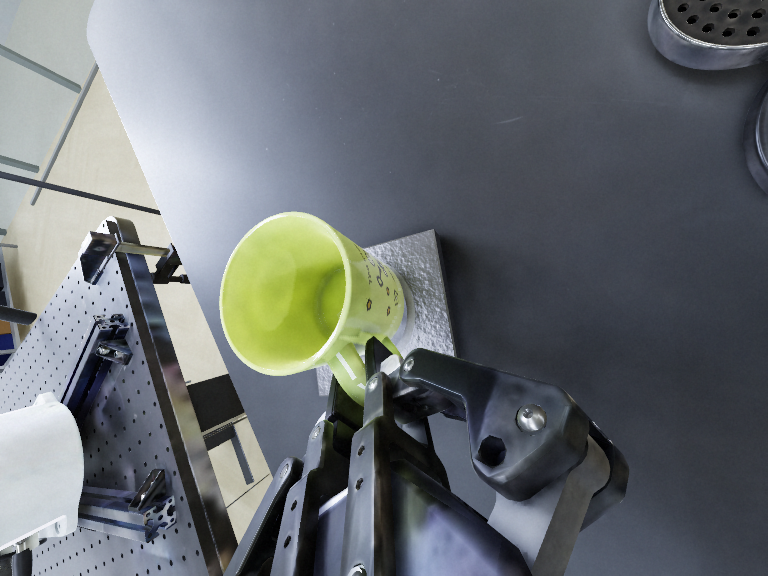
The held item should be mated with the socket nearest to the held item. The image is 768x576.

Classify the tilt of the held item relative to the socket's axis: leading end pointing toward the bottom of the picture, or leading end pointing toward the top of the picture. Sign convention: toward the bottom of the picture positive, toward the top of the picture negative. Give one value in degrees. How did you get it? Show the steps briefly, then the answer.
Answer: Leading end at (358, 304)
50 mm back along its center line: (326, 298)
If it were straight, that would be at (323, 306)
The difference has a component of 7.7 px toward the top of the picture
At about 1.46 px/mm, that's 7.7 / 1.46 = 5.3 mm
Its rear end leans asin(5.3 / 50) = 6° that way, so its leading end points toward the bottom of the picture
Final answer: 6

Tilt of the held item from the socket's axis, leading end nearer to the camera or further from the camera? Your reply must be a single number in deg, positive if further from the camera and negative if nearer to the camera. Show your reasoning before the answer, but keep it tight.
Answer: Leading end at (358, 304)
50 mm back along its center line: (326, 298)
If it were straight, that would be at (323, 306)
The difference has a component of 3.1 px nearer to the camera
At about 1.22 px/mm, that's 3.1 / 1.22 = 2.5 mm
Its rear end leans asin(2.5 / 50) = 3° that way, so its leading end points further from the camera
Final answer: 3

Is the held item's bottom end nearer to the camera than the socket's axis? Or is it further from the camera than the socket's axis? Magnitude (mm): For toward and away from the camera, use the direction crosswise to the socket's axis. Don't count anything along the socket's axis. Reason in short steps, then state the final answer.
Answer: Leading end at (358, 304), socket at (361, 312)
Gap along the axis ≈ 7.6 mm
Pushed straight in, it lands at (362, 304)
Its miss has a component of 1.4 px nearer to the camera
Scale that way ≈ 0.99 px/mm
Offset = 1.4 / 0.99 = 1.4 mm
Final answer: 1.4 mm nearer

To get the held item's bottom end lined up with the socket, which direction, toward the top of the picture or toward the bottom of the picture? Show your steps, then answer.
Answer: Leading end at (358, 304), socket at (361, 312)
Gap along the axis ≈ 7.6 mm
Pushed straight in, it lands at (362, 304)
Its miss has a component of 8.3 px toward the top of the picture
Scale that way ≈ 1.12 px/mm
Offset = 8.3 / 1.12 = 7.4 mm
Final answer: Down

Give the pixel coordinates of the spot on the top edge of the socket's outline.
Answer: (357, 266)

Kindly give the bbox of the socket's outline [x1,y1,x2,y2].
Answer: [322, 265, 406, 360]

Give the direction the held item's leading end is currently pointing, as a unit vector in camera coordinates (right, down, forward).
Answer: [0.35, 0.14, 0.93]

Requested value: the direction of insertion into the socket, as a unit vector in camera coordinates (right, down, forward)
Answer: [0.39, 0.03, 0.92]
